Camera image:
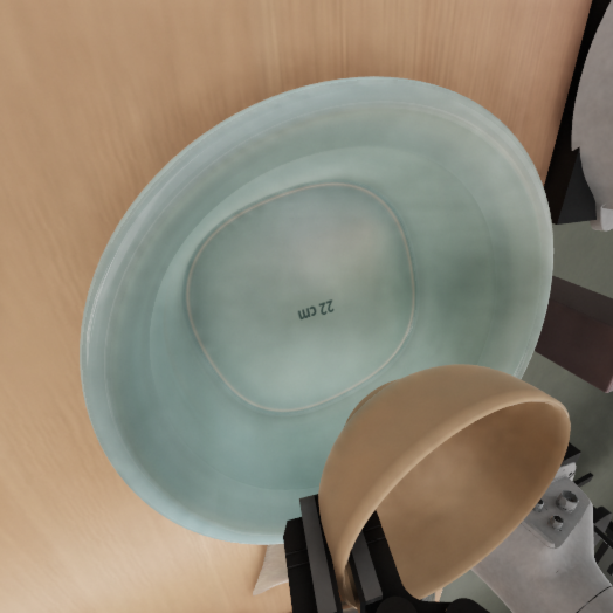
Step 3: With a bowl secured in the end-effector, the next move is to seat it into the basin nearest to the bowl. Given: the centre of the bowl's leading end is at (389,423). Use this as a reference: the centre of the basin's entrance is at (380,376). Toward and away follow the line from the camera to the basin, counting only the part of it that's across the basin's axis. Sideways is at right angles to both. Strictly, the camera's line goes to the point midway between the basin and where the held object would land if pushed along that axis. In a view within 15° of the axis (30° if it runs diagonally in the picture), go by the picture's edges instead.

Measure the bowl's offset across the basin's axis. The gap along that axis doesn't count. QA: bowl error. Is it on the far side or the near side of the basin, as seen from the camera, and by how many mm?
Far side, 7.9 mm
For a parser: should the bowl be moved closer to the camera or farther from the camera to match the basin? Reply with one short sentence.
It should be moved closer to the camera.
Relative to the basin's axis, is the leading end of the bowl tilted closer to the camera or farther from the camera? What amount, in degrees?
1 deg closer
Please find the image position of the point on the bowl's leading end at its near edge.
(364,397)
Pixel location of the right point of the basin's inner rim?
(544,228)
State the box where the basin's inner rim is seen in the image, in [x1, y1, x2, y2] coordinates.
[105, 103, 545, 536]
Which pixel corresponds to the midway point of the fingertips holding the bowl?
(329,521)
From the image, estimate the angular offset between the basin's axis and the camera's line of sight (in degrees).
45
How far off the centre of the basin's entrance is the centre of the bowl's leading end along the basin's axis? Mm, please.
18.7 mm
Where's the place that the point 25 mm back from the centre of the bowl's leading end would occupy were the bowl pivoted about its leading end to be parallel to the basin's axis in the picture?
(421,461)
